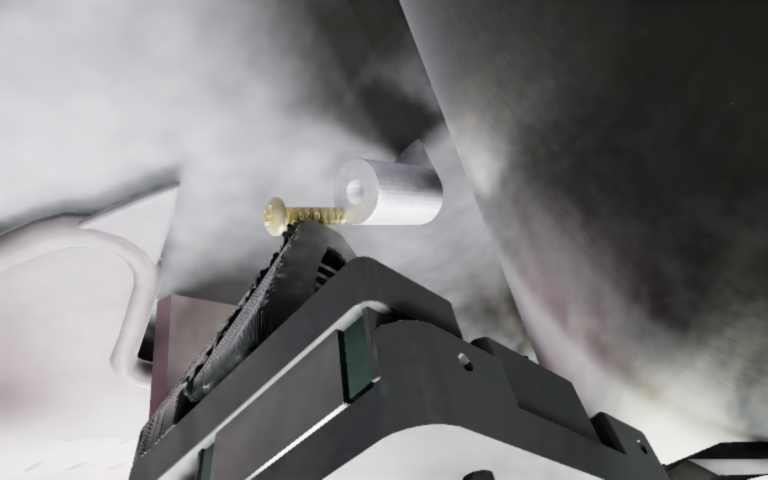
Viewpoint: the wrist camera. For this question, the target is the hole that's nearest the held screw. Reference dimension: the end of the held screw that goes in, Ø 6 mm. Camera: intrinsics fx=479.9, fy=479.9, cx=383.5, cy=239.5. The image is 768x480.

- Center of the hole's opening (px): (355, 191)
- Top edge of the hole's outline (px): (355, 179)
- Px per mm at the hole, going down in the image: 3.0
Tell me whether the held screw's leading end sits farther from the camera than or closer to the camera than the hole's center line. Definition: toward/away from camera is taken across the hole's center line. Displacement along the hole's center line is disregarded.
Farther
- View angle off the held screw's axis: 54 degrees
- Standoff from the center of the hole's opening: 0.4 mm
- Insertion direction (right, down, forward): [0.68, -0.03, 0.73]
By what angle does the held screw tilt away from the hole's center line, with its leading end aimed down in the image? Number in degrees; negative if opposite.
-1
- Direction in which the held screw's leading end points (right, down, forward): [0.75, -0.04, 0.66]
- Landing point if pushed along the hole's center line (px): (342, 215)
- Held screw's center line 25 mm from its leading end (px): (275, 216)
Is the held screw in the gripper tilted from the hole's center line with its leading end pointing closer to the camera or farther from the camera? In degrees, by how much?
Closer, 6 degrees
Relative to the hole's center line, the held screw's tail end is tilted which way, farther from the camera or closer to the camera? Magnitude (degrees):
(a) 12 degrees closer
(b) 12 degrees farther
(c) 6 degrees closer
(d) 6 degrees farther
d
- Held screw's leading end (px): (341, 215)
